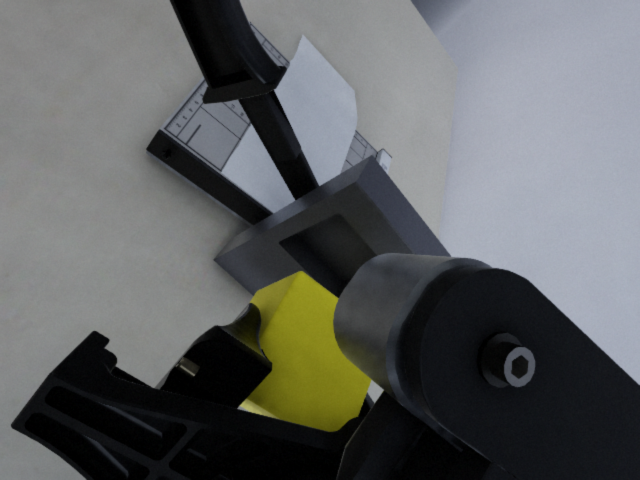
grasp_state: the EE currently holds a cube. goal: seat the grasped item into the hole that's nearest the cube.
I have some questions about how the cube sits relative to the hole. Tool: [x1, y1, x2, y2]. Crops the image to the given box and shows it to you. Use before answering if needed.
[230, 150, 520, 440]
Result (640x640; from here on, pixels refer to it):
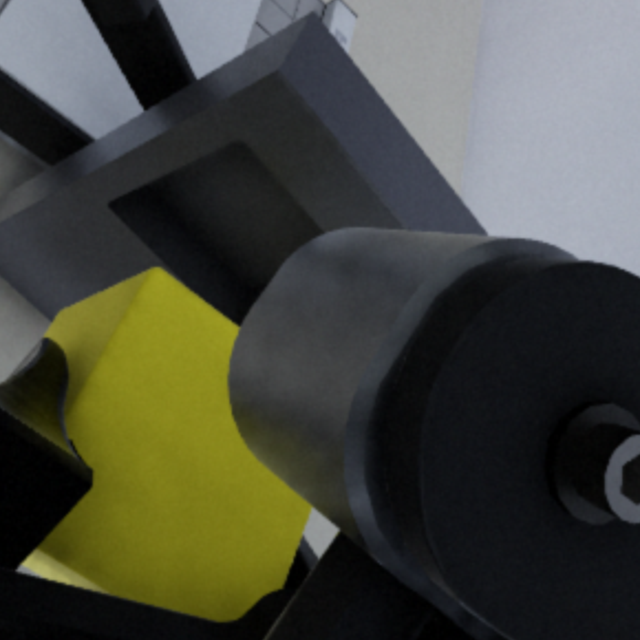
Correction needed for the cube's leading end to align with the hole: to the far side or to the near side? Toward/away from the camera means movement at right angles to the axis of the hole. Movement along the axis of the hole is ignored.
Far side
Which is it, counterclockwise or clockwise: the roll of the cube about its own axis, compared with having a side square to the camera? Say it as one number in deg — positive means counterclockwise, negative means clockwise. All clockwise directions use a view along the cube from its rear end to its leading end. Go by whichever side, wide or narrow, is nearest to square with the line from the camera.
-23
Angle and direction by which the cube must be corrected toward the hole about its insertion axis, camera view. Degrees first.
8° clockwise
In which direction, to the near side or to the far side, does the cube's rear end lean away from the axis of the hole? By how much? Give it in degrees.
Far side, 8 deg
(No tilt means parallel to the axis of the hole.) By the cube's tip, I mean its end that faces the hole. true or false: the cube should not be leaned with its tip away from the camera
false
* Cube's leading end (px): (194,353)
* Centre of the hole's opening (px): (234,246)
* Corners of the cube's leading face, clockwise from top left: (61,307), (157,261), (352,408), (220,420)
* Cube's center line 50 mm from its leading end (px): (100,539)
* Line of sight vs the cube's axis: 69 deg
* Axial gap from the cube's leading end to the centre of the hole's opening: 40.9 mm
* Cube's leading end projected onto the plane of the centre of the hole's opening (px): (249,243)
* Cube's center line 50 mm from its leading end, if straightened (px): (102,533)
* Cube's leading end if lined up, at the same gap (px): (177,354)
